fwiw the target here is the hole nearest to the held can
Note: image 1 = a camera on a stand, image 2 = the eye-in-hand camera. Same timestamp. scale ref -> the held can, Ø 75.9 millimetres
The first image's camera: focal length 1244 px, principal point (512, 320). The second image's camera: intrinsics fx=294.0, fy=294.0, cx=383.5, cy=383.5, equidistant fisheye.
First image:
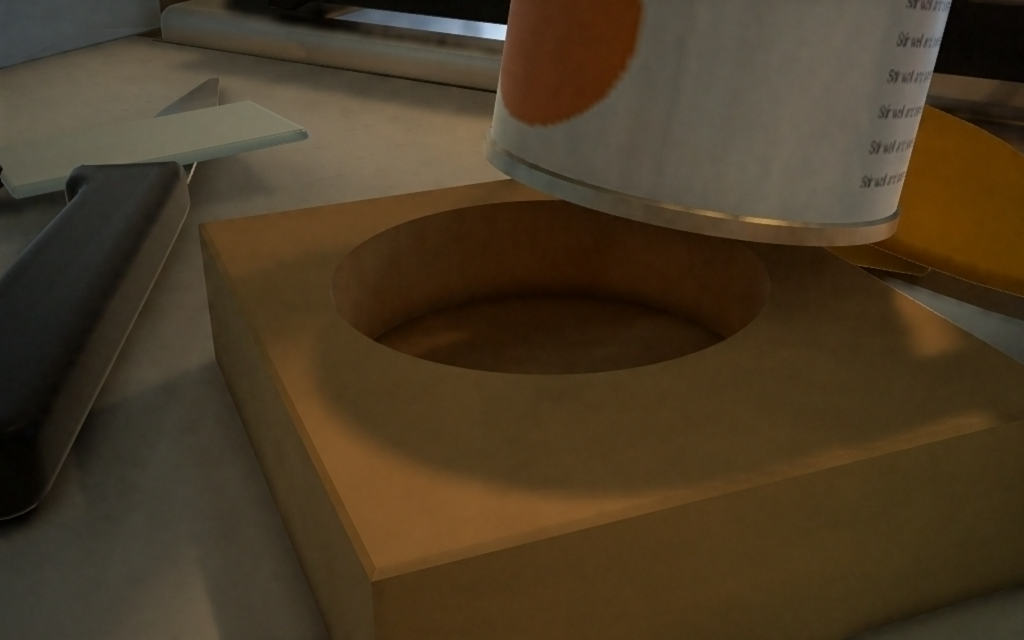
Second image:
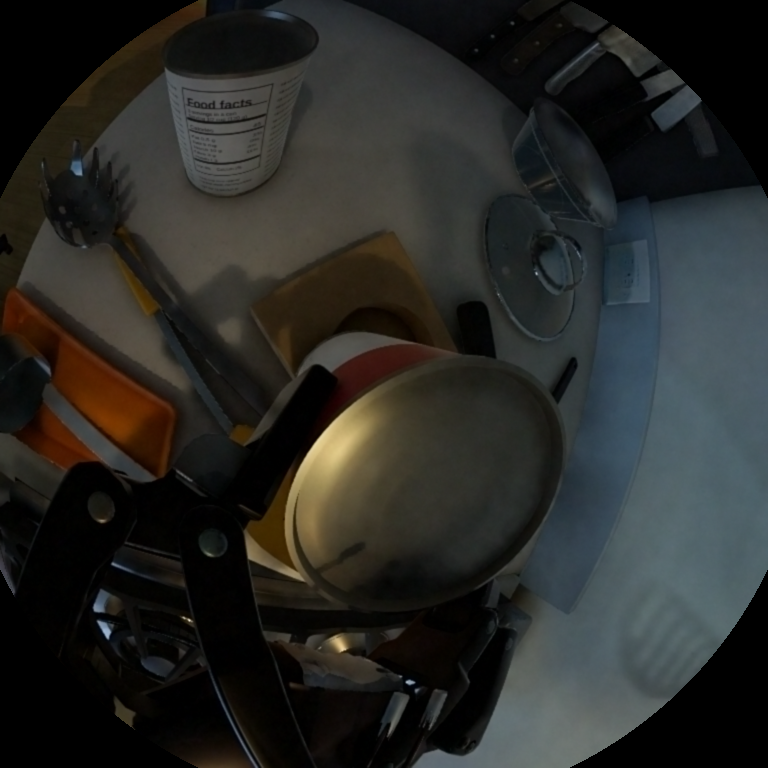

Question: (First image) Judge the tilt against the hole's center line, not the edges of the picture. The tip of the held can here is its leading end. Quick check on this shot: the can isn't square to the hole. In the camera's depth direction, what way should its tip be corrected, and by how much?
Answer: Away from the camera, 7°
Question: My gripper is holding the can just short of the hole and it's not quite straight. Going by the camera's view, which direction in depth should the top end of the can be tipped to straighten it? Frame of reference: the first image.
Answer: Toward the camera
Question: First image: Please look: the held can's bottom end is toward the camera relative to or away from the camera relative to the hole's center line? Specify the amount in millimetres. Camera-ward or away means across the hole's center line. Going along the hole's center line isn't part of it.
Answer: 17.0 mm away
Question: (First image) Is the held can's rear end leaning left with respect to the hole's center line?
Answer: No
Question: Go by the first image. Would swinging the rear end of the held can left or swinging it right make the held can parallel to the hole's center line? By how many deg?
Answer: 9 degrees left
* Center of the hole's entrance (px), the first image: (548, 273)
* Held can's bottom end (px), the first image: (687, 182)
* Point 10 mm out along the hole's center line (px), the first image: (548, 220)
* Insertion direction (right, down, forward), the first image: [0.02, 0.90, 0.43]
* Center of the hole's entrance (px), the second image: (386, 362)
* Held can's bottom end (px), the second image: (358, 397)
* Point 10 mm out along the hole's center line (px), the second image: (393, 362)
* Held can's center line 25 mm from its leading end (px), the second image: (368, 410)
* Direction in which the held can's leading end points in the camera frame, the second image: [-0.27, -0.22, 0.94]
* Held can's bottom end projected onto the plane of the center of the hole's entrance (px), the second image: (352, 394)
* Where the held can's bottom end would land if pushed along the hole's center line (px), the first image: (684, 240)
